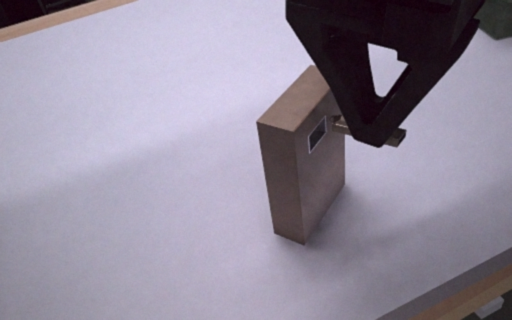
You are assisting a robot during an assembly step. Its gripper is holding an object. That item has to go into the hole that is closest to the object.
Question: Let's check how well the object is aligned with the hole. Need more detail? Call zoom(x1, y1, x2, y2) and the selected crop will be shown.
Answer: zoom(280, 50, 400, 170)
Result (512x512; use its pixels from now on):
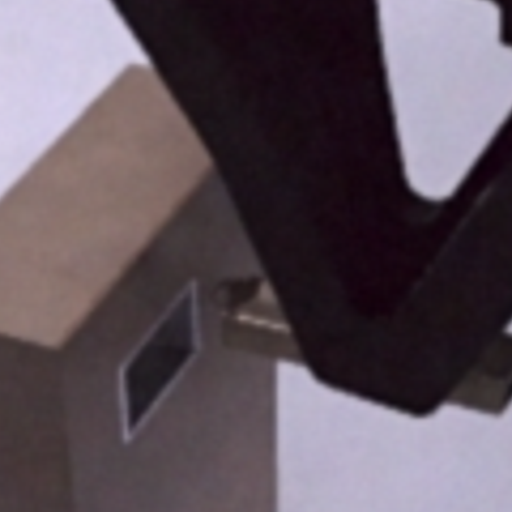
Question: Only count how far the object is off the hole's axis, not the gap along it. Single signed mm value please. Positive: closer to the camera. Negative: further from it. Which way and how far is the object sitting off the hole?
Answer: -4
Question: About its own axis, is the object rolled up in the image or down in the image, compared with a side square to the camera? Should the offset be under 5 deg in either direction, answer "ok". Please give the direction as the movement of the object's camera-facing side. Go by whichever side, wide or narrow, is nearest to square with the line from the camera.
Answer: Down
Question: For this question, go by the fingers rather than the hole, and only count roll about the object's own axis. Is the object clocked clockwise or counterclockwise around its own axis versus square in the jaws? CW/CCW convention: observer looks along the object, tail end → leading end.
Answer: Clockwise
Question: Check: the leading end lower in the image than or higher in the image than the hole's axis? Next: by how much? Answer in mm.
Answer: 8 mm higher
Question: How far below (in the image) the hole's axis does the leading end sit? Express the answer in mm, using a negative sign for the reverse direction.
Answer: -8
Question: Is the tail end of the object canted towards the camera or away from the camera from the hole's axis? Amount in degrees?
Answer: 1 deg towards
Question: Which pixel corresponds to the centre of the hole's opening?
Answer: (160, 360)
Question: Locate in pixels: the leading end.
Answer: (213, 302)
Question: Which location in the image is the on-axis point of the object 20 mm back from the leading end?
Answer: (371, 341)
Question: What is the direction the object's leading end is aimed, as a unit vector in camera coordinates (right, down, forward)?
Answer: [-0.83, -0.27, 0.49]
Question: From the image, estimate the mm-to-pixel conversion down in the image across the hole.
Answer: 8.4
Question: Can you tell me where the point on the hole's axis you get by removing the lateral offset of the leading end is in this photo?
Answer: (183, 366)
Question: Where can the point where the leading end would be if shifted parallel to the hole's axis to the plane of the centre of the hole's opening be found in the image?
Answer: (190, 296)
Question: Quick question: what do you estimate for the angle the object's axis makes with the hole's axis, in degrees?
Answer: 1
